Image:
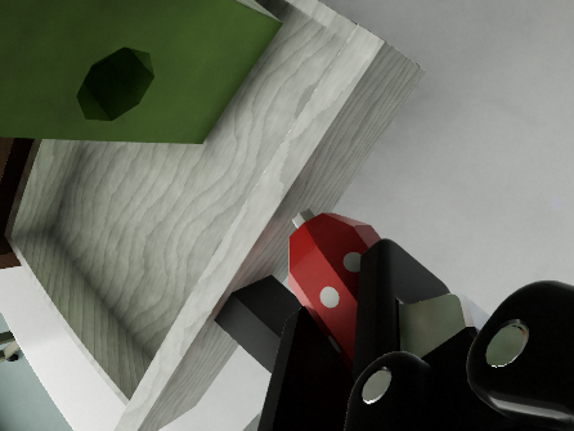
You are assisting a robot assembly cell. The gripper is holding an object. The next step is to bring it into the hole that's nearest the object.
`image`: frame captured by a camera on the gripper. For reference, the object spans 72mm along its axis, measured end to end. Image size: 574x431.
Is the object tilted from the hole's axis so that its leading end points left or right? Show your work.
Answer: Leading end at x=301, y=215
20 mm back along its center line: x=349, y=282
If it were straight, that would be at x=363, y=272
The difference has a component of 17.2 px left
At about 4.35 px/mm, that's 17.2 / 4.35 = 4.0 mm
Its back end leans asin(4.0 / 20) = 12° that way, so its leading end points right
So: Right
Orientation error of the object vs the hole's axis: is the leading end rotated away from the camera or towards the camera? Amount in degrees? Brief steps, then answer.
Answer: If it were straight, the object would be seen about 75° from end-on
It's seen about 69° from end-on
Its back end leans 75 - 69 = 6° towards the camera, so its leading end points away from the camera
So: 6° away
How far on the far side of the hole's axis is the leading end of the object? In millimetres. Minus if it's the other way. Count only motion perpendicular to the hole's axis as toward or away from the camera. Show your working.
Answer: Leading end at x=301, y=215, hole at x=117, y=86
Gap along the axis ≈ 55.5 mm
Pushed straight in, it lands at x=168, y=80
Its miss has a component of 30.6 px away from the camera
Scale that way ≈ 2.27 px/mm
Offset = 30.6 / 2.27 = 13.5 mm
So: +13.5
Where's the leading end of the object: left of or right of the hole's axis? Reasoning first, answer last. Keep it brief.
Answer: Leading end at x=301, y=215, hole at x=117, y=86
Gap along the axis ≈ 55.5 mm
Pushed straight in, it lands at x=168, y=80
Its miss has a component of 42.9 px right
Scale that way ≈ 3.62 px/mm
Offset = 42.9 / 3.62 = 11.9 mm
So: Right
